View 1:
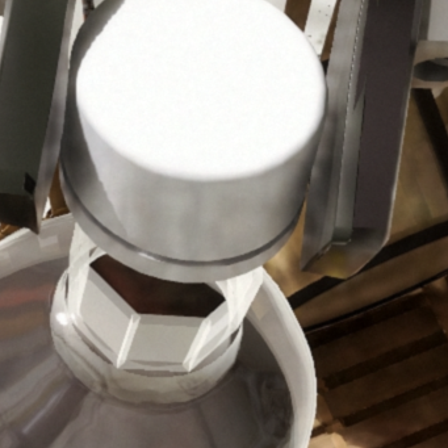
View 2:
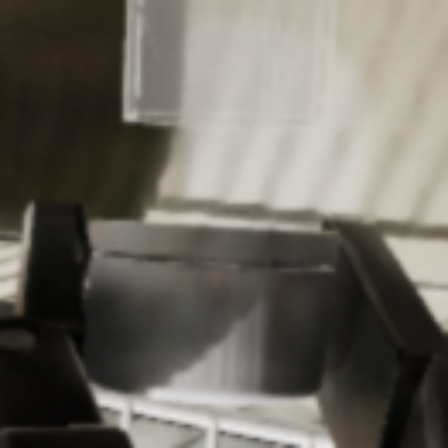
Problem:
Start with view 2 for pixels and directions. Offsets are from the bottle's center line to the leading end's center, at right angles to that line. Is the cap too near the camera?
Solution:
Yes
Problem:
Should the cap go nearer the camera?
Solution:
No
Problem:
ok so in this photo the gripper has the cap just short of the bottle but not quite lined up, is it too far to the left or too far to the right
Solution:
too far to the left
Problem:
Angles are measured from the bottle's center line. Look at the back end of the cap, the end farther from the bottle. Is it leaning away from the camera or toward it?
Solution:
Toward it
